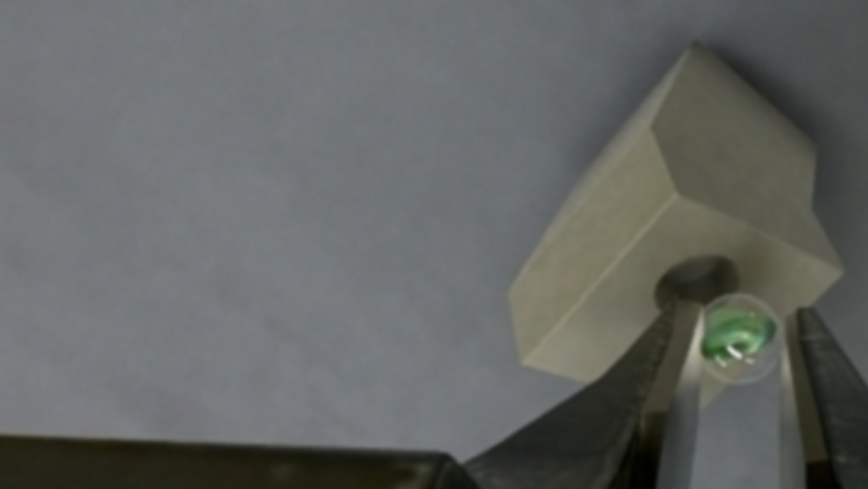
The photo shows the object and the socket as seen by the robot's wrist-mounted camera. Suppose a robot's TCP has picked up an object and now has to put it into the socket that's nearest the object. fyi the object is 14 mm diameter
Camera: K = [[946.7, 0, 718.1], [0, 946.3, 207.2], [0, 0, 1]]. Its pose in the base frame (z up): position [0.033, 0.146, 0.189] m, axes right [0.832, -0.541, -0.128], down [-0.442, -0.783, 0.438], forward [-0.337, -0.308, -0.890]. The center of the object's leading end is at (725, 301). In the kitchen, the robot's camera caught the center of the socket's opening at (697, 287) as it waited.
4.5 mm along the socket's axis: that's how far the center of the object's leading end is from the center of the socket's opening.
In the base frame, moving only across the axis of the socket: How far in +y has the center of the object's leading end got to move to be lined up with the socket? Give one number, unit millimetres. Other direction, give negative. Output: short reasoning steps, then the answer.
Move right ≈ -3.3 mm, along [0.92, -0.22, -0.32]
Move away from the camera ≈ -0.5 mm, along [-0.34, -0.86, -0.37]
y: -3.3 × -0.22 + -0.5 × -0.86 = 1.2 mm
Final answer: 1.2

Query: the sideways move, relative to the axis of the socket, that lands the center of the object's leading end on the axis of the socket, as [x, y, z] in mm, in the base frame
[-2.9, 1.2, 1.2]

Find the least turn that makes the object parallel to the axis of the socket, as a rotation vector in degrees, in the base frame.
[-8, 5, 4]

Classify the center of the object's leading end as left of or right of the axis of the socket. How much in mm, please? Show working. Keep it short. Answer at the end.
Leading end at (725, 301), socket at (697, 287)
Gap along the axis ≈ 4.5 mm
Pushed straight in, it lands at (717, 282)
Its miss has a component of 20.3 px right
Scale that way ≈ 6.12 px/mm
Offset = 20.3 / 6.12 = 3.3 mm
Final answer: Right, 3.3 mm

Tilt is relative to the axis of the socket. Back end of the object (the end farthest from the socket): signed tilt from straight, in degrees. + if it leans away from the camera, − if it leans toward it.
9°

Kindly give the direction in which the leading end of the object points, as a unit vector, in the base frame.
[-0.09, 0.57, -0.82]

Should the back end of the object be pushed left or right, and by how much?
Right, 3°

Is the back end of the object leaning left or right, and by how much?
Left, 3°
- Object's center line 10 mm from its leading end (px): (743, 355)
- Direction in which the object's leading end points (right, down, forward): [-0.28, -0.77, 0.58]
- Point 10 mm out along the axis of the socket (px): (715, 333)
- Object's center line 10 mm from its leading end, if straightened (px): (744, 348)
